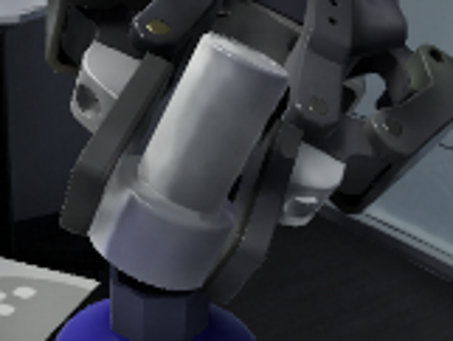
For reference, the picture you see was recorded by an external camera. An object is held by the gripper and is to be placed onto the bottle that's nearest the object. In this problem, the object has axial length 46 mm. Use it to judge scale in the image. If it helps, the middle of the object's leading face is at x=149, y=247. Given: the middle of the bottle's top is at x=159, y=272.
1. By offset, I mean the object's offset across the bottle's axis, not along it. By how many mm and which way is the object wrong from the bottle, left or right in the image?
2 mm left
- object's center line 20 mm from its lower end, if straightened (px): x=151, y=158
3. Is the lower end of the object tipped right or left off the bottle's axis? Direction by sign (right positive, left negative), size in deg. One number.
-22
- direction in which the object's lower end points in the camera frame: [-0.42, 0.74, 0.52]
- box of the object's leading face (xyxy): [86, 208, 209, 291]
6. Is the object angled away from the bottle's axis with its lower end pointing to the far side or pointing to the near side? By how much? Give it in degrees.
4 degrees to the far side
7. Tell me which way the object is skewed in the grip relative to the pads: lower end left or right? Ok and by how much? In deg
0 degrees
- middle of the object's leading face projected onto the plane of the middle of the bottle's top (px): x=148, y=272
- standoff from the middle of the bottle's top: 6 mm
